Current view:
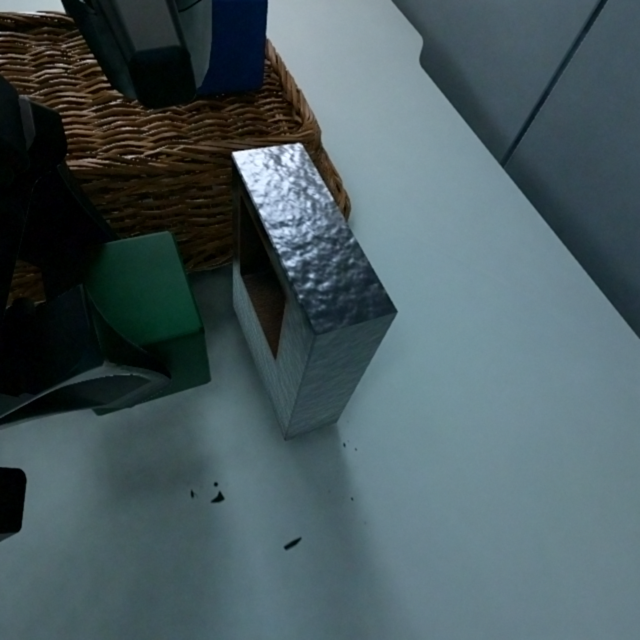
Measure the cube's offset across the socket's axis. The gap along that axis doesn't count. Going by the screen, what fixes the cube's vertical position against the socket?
Bring it higher
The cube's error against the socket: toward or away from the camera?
Away
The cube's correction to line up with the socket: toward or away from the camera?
Toward
